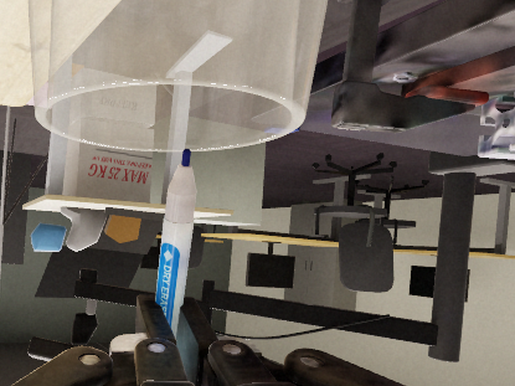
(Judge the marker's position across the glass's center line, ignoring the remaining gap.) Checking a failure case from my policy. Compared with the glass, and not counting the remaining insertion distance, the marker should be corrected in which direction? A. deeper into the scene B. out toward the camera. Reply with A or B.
A
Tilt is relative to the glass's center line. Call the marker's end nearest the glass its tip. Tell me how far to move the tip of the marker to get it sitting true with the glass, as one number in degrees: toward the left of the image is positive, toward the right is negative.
3°
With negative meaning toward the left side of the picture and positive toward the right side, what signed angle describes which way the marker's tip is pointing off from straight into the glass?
+3°
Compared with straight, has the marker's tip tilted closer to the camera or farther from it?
Closer to the camera.
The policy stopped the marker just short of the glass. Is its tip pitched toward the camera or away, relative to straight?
Its tip is pitched toward the camera.
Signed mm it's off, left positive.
-7 mm
